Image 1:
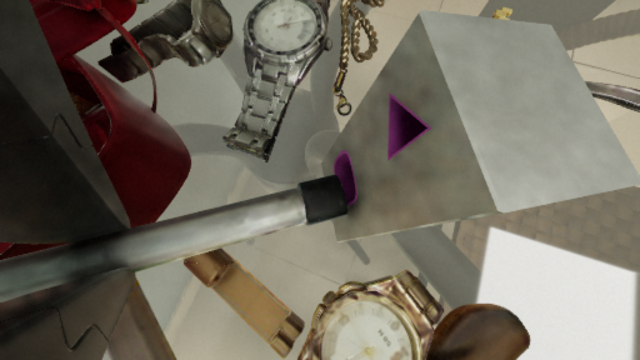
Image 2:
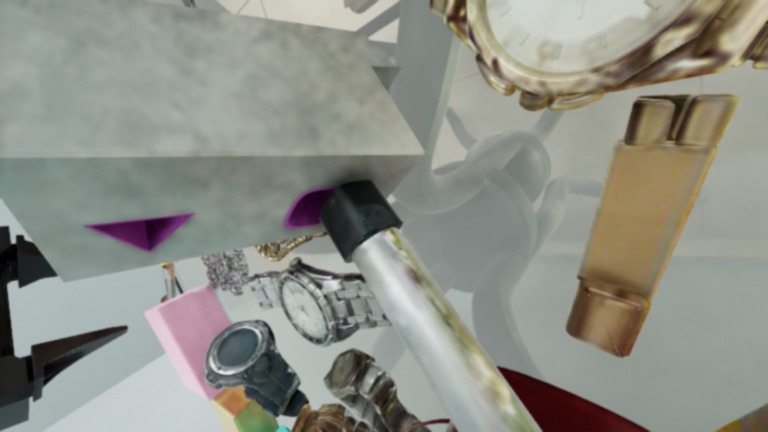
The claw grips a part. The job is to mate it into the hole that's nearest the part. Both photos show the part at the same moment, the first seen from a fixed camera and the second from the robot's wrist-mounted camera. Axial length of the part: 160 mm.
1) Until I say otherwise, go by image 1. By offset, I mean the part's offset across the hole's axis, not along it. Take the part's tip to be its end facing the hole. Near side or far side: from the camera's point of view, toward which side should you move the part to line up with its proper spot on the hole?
Near side
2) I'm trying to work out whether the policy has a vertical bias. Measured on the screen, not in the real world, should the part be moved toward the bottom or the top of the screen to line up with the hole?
Top
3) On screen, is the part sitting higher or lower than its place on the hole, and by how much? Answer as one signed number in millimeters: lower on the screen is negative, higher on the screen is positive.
-5.2 mm
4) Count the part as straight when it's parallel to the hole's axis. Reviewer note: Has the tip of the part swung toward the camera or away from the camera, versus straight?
The tip has swung 3° toward the camera.
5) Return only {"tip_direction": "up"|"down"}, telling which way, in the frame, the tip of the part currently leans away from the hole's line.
{"tip_direction": "up"}
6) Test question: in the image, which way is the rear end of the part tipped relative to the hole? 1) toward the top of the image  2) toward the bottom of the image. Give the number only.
2
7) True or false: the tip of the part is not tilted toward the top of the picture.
False
